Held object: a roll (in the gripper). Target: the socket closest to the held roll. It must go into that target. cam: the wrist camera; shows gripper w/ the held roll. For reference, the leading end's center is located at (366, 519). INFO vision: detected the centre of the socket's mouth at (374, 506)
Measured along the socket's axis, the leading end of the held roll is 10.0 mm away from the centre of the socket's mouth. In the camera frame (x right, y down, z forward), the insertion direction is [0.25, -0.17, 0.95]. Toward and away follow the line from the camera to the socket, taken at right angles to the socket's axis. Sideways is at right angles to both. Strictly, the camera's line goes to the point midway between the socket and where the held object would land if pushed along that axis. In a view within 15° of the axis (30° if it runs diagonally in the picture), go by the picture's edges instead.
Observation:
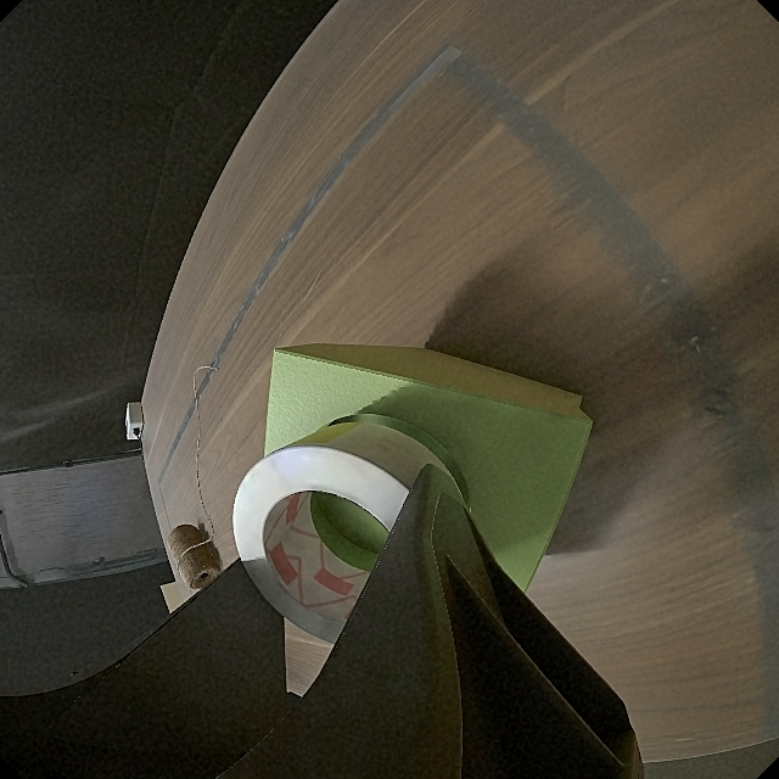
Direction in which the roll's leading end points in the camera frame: [0.31, -0.12, 0.94]
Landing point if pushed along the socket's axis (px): (375, 506)
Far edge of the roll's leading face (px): (327, 578)

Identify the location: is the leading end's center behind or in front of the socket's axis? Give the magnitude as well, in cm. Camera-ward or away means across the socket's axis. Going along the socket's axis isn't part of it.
In front, 0.01 cm

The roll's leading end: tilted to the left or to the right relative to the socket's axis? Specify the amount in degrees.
Right, 4°

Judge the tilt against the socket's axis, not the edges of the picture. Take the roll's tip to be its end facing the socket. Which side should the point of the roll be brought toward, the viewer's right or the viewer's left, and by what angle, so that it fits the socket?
The viewer's left, 4°

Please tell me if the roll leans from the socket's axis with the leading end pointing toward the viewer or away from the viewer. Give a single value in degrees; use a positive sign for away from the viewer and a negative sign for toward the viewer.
0
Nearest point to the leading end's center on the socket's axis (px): (365, 519)
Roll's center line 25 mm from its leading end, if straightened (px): (338, 562)
